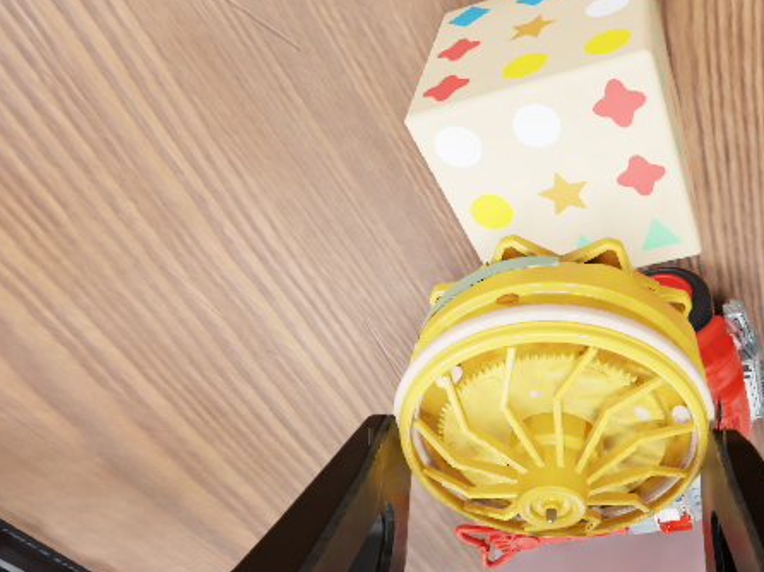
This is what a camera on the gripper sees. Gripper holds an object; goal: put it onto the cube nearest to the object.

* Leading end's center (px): (562, 345)
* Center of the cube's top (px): (565, 194)
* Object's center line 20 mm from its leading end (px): (557, 426)
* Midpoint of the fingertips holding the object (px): (556, 439)
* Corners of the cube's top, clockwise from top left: (401, 122), (651, 49), (704, 256), (502, 301)
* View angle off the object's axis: 41°
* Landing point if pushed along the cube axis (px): (569, 226)
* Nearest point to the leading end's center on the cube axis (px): (557, 313)
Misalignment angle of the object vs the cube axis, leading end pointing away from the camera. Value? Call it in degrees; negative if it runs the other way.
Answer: +6
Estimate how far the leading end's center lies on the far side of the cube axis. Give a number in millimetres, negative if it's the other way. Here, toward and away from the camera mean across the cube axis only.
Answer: +8
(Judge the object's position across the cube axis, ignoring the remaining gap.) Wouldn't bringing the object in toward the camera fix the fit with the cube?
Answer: Yes
